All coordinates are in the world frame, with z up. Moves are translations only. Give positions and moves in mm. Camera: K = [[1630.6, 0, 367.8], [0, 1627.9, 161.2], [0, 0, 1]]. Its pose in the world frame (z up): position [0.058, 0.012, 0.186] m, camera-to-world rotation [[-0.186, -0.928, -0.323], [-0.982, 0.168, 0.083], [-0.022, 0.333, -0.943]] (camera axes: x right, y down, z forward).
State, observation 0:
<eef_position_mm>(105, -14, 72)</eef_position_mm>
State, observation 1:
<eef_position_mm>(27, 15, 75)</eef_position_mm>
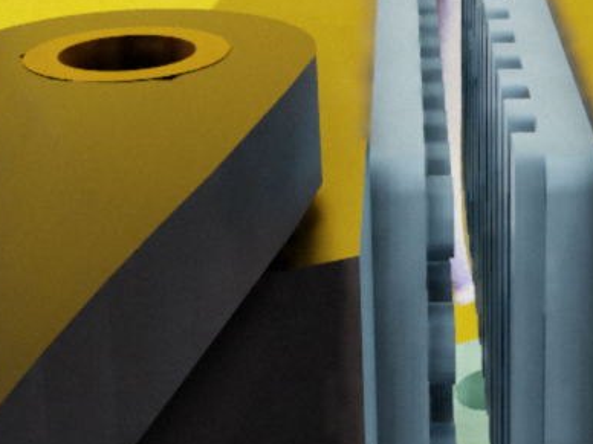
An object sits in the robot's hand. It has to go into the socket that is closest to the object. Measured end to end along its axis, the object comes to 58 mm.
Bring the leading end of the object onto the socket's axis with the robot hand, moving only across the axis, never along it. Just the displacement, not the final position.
(0, -3, 0)
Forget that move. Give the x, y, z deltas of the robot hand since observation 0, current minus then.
(-78, 29, 3)
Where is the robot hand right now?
(27, 15, 75)
